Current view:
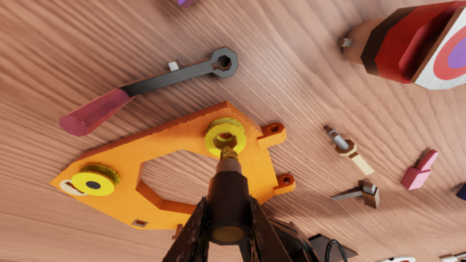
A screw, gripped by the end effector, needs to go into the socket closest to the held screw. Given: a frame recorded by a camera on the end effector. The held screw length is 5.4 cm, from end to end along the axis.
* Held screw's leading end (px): (229, 152)
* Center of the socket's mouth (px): (225, 142)
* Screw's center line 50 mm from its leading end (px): (228, 225)
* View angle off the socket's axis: 38°
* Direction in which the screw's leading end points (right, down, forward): [-0.02, -0.52, 0.85]
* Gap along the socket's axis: 15 mm
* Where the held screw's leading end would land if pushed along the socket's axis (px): (228, 139)
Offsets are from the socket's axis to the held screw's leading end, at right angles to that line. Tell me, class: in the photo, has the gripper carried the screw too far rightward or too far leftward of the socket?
It has carried it too far rightward.
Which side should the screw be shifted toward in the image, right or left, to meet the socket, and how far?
Left, 2 mm
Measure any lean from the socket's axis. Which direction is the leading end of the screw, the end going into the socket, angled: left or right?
right
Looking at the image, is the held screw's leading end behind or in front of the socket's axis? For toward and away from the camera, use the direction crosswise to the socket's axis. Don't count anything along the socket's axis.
In front
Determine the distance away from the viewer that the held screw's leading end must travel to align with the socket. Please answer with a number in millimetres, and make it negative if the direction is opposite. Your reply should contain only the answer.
+2
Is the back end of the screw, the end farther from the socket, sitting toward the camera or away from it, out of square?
Toward the camera
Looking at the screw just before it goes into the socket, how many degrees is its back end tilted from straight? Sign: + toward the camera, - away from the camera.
+2°
